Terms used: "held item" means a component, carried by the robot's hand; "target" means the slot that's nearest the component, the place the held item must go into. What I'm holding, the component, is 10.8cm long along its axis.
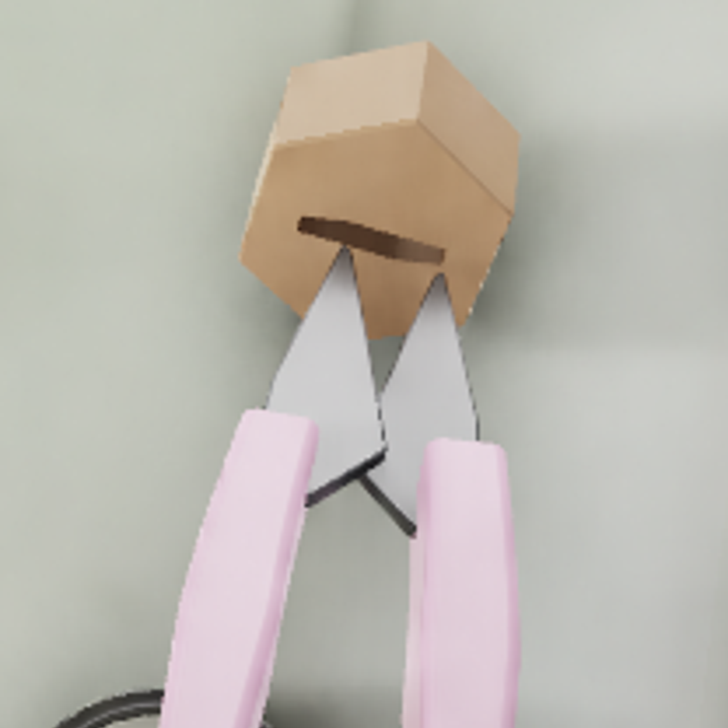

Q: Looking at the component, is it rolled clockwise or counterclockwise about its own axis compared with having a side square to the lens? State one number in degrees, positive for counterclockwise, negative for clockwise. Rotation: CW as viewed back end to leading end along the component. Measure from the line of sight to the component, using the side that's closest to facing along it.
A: -11
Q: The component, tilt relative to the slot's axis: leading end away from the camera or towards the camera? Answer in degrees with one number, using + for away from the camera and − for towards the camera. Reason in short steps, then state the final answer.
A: Leading end at (392, 263)
50 mm back along its center line: (349, 591)
If it were straight, that would be at (335, 647)
The difference has a component of 53.5 px towards the camera
At about 9.05 px/mm, that's 53.5 / 9.05 = 5.9 mm
Its back end leans asin(5.9 / 50) = 7° that way, so its leading end points away from the camera
Final answer: 7
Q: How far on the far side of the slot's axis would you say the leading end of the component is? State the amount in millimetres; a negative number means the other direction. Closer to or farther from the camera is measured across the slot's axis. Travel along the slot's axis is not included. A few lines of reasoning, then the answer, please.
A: Leading end at (392, 263), slot at (371, 240)
Gap along the axis ≈ 3.2 mm
Pushed straight in, it lands at (395, 244)
Its miss has a component of 0.5 px away from the camera
Scale that way ≈ 8.76 px/mm
Offset = 0.5 / 8.76 = 0.1 mm
Final answer: 0.1
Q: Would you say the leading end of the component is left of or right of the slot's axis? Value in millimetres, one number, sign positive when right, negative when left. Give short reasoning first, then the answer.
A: Leading end at (392, 263), slot at (371, 240)
Gap along the axis ≈ 3.2 mm
Pushed straight in, it lands at (395, 244)
Its miss has a component of 24.2 px right
Scale that way ≈ 10.44 px/mm
Offset = 24.2 / 10.44 = 2.3 mm
Final answer: 2.3
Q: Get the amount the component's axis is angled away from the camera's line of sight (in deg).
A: 29°
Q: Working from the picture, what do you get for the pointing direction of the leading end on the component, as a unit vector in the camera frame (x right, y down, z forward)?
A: [0.17, -0.65, 0.74]
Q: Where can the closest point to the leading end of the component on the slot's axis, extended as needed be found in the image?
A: (368, 260)
